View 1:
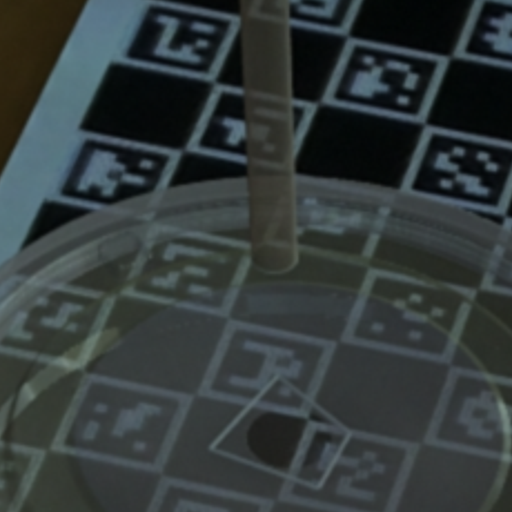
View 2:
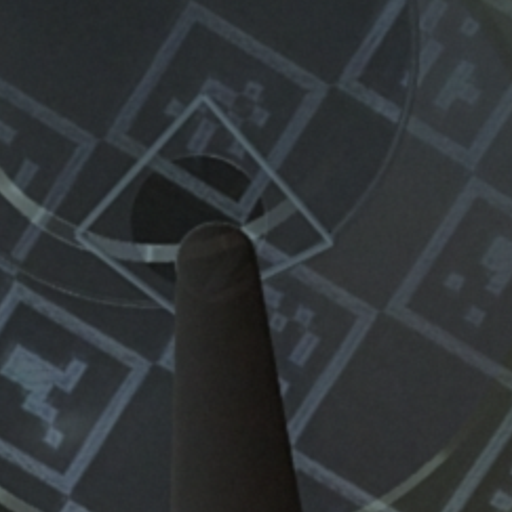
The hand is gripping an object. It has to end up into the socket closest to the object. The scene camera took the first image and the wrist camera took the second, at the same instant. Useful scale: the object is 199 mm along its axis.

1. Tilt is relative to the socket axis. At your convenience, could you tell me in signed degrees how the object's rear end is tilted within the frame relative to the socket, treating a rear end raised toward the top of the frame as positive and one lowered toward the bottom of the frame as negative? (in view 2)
+4°
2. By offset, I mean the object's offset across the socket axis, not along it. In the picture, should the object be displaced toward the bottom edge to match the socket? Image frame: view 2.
Yes
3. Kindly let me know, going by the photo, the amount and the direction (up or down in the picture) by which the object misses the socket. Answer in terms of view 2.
Up, 1.9 mm
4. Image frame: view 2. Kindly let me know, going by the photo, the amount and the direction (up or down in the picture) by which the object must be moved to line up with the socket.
Down, 1.9 mm
